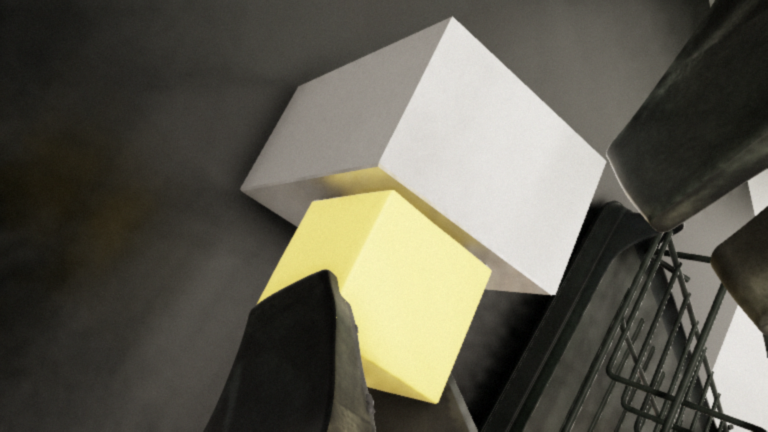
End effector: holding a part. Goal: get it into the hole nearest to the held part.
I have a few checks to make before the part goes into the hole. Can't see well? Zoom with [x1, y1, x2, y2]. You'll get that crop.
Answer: [180, 20, 590, 430]
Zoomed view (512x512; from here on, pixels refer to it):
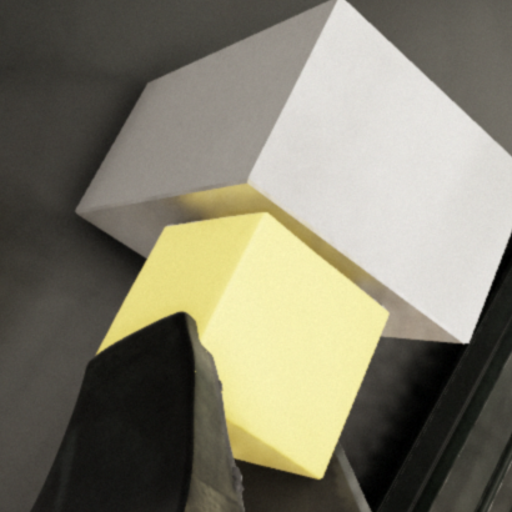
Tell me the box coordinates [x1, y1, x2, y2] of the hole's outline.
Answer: [165, 213, 390, 310]
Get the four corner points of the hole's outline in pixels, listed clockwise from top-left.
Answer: [165, 224], [256, 213], [390, 310], [286, 305]
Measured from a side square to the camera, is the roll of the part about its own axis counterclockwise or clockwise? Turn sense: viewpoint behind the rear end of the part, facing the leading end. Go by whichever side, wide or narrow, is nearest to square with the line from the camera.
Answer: clockwise
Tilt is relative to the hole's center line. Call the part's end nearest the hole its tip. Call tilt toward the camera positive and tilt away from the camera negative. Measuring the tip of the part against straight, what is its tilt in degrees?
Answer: -4°
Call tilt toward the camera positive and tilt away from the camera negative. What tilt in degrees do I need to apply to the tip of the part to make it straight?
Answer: +4°
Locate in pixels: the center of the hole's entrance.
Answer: [273, 265]
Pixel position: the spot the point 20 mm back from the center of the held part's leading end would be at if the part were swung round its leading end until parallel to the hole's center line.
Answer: [231, 358]
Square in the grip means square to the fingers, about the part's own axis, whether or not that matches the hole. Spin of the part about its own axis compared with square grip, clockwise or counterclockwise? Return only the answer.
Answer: counterclockwise
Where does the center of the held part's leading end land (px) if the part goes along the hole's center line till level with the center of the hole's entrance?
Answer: [283, 248]
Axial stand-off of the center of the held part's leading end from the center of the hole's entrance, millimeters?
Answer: 4.1 mm
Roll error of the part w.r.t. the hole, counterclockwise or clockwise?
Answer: clockwise
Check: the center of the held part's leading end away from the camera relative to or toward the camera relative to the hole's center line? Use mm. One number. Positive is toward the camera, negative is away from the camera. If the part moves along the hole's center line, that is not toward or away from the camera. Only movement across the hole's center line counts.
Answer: 13.5
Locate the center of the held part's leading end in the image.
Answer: [274, 266]
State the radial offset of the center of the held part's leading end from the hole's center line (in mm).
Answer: 13.5 mm
